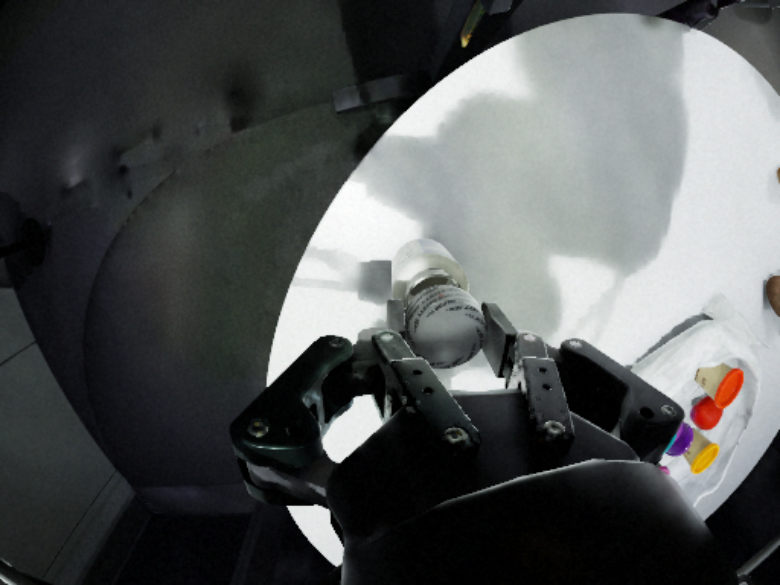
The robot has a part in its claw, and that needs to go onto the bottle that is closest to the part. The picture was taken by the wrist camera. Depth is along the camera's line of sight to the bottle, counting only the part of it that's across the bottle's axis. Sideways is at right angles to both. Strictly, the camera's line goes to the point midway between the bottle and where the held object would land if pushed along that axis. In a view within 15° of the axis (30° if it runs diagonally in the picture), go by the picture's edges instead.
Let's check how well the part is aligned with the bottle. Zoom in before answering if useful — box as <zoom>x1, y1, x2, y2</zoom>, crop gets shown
<zoom>360, 200, 520, 360</zoom>
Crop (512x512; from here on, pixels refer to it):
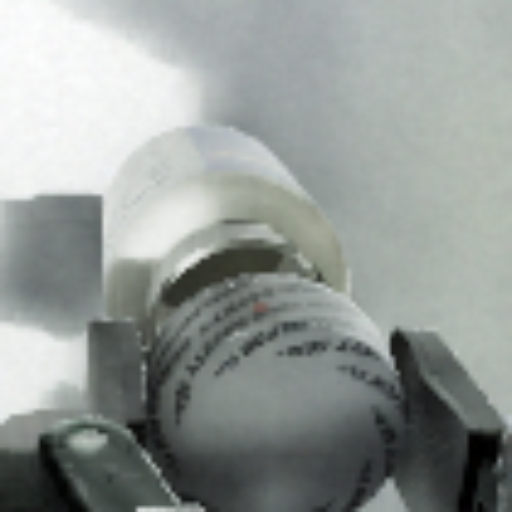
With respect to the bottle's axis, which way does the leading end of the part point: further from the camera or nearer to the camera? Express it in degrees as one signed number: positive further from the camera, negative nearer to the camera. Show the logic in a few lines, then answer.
Leading end at [260, 376]
10 mm back along its center line: [269, 412]
If it were straight, that would be at [270, 401]
The difference has a component of 11.2 px further from the camera
At about 6.06 px/mm, that's 11.2 / 6.06 = 1.8 mm
Its tail end leans asin(1.8 / 10) = 10° that way, so its leading end points nearer to the camera
Answer: -10
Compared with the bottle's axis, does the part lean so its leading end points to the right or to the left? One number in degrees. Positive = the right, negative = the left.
4
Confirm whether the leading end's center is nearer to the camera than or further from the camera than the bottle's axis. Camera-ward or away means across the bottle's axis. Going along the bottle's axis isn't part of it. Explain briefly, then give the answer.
Leading end at [260, 376], bottle at [243, 332]
Gap along the axis ≈ 15.0 mm
Pushed straight on, it lands at [247, 343]
Its miss has a component of 11.4 px further from the camera
Scale that way ≈ 5.5 px/mm
Offset = 11.4 / 5.5 = 2.1 mm
Answer: Further
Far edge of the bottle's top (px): [275, 415]
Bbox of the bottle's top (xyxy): [146, 238, 338, 422]
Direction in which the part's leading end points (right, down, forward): [-0.01, -0.49, 0.87]
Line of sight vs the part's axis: 34 degrees
